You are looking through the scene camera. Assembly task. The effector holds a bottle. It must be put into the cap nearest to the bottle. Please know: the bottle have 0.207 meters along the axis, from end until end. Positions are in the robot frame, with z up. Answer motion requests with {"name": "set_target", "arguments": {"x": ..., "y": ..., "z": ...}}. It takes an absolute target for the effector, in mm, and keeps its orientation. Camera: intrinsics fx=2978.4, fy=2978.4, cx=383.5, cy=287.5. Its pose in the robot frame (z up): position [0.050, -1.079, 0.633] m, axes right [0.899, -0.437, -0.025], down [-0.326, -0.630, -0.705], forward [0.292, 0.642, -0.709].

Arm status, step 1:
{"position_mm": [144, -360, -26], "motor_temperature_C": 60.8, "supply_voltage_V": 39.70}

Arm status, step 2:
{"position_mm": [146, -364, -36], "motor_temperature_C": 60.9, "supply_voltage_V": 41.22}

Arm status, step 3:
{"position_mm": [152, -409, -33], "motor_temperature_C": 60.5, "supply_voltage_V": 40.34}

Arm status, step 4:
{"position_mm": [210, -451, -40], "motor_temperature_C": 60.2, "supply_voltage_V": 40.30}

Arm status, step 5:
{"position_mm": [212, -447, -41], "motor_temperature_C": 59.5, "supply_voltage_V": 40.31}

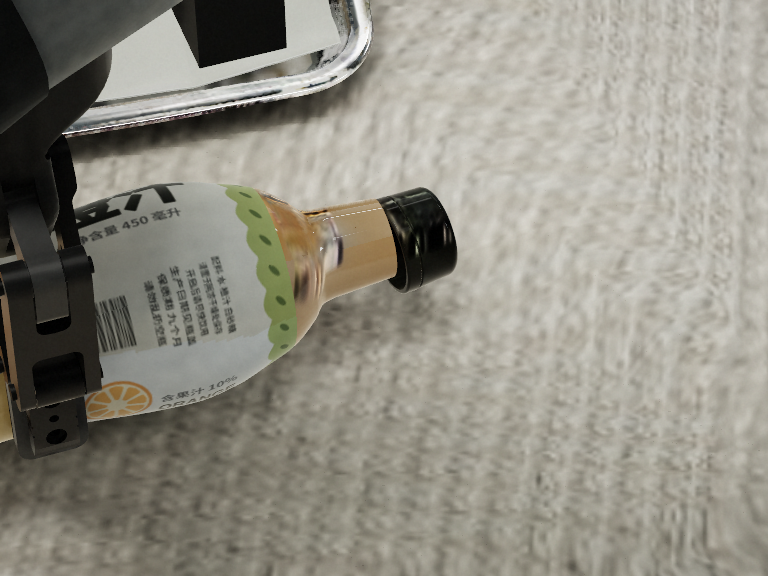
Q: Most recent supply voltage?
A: 40.31 V
